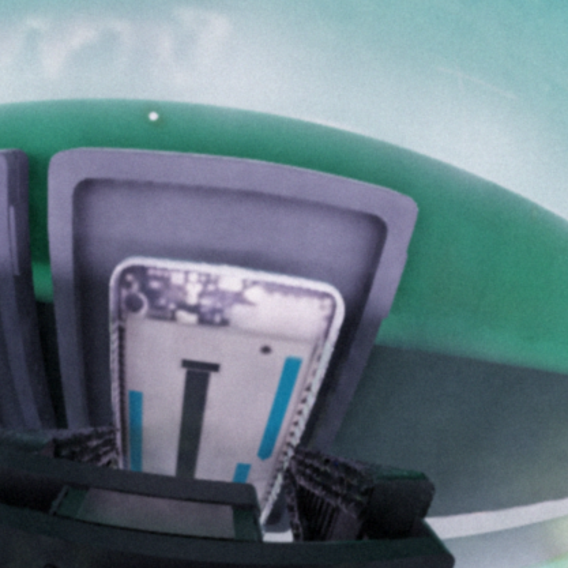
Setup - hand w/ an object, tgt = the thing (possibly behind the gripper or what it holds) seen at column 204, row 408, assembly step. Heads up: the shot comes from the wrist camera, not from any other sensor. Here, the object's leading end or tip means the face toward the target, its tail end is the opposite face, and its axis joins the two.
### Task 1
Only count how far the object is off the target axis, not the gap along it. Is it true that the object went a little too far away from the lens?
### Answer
No

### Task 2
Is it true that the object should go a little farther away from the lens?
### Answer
Yes

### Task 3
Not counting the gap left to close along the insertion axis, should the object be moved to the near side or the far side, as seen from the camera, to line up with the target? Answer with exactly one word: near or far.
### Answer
far
